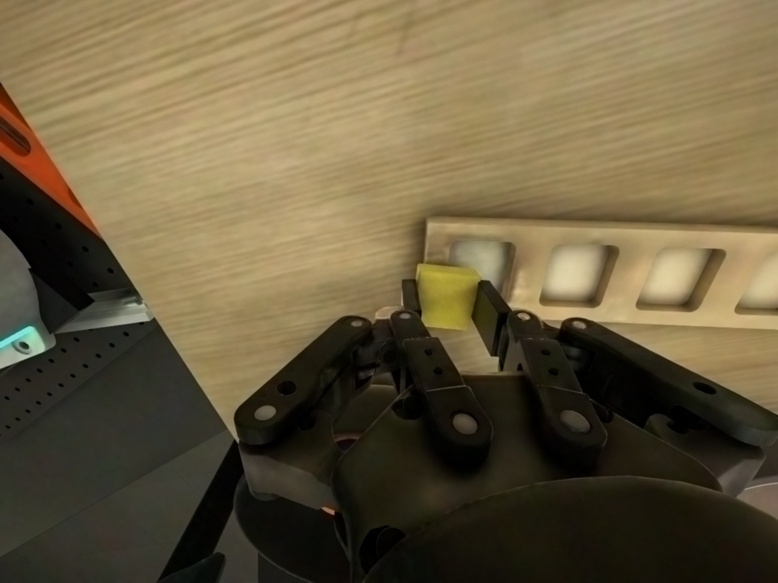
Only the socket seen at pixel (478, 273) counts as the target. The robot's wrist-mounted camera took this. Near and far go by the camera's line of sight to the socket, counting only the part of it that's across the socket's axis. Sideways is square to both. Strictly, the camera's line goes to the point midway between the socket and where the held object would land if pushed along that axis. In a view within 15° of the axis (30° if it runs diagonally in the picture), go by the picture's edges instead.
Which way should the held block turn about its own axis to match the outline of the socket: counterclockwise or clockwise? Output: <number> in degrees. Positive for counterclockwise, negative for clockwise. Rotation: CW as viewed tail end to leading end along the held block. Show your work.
Across its leading end, its midline runs from (413, 290) to (469, 295)
Matched to the socket, that would run from (413, 292) to (470, 293)
So it's rolled about 5° clockwise
So: 5

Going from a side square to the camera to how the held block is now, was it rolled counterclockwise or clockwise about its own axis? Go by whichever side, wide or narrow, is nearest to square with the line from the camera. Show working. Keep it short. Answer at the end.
Across its leading end, its midline runs from (413, 290) to (469, 295)
Square to the camera, that would run from (414, 302) to (469, 283)
So it's rolled about 28° clockwise
So: clockwise

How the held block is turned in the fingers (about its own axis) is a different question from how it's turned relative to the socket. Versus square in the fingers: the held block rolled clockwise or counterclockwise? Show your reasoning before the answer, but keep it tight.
Across its leading end, its midline runs from (413, 290) to (469, 295)
Square in the fingers, that would run from (413, 292) to (470, 292)
So it's rolled about 6° clockwise
So: clockwise

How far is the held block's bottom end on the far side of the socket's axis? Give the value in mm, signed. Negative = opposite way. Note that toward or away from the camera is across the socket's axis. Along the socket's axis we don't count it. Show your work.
Leading end at (441, 292), socket at (478, 273)
Gap along the axis ≈ 6.6 mm
Pushed straight in, it lands at (440, 287)
Its miss has a component of 1.9 px to the far side
Scale that way ≈ 1.66 px/mm
Offset = 1.9 / 1.66 = 1.1 mm
So: 1.1

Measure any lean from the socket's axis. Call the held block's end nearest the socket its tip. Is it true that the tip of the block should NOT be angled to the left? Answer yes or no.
yes

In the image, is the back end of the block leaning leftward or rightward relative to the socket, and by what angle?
Rightward, 4°

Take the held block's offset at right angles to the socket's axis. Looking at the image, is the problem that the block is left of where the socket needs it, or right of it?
It's left of it.

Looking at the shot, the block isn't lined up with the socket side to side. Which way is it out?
Left

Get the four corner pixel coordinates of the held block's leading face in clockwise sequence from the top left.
(417, 262), (476, 268), (463, 320), (409, 315)

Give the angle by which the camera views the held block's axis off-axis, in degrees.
28°

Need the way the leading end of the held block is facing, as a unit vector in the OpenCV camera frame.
[-0.02, -0.44, 0.90]
